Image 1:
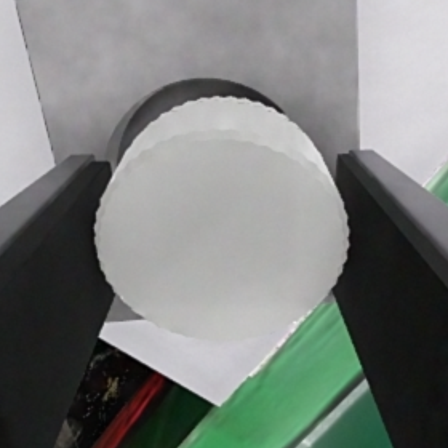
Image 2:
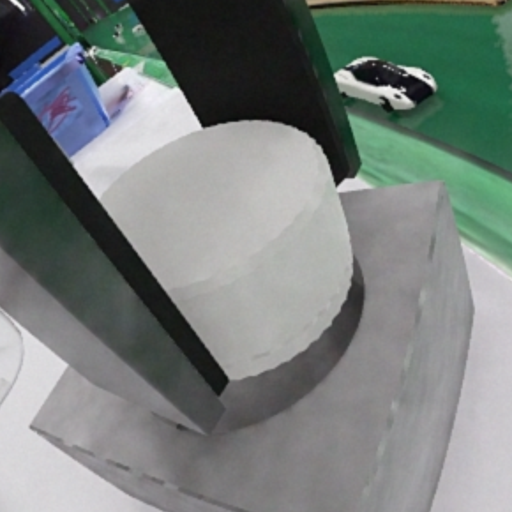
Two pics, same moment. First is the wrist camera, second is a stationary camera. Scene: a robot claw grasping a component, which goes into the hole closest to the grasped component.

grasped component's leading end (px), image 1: [222, 196]
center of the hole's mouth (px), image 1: [206, 187]
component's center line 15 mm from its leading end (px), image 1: [221, 240]
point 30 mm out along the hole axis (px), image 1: [191, 252]
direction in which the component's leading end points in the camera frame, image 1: [0.01, -0.46, 0.89]
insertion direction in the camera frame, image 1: [0.03, -0.30, 0.95]
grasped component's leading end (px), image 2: [236, 280]
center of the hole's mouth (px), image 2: [240, 317]
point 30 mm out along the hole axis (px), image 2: [133, 178]
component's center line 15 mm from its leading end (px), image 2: [199, 211]
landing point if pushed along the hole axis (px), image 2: [251, 301]
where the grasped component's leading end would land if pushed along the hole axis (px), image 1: [223, 187]
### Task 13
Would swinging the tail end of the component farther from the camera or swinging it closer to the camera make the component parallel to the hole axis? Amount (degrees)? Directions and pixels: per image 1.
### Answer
closer, 9°
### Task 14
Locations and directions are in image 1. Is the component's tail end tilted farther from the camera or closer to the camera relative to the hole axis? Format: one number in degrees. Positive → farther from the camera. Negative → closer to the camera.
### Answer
9
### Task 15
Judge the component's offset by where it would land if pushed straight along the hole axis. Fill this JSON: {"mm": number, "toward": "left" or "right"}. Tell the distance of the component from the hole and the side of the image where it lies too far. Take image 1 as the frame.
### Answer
{"mm": 3.5, "toward": "right"}
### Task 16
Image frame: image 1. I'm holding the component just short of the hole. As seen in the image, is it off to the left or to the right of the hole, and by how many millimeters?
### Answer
To the right, 3.5 mm
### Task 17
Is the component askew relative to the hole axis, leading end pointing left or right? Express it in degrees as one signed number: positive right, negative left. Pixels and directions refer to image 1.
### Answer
-2
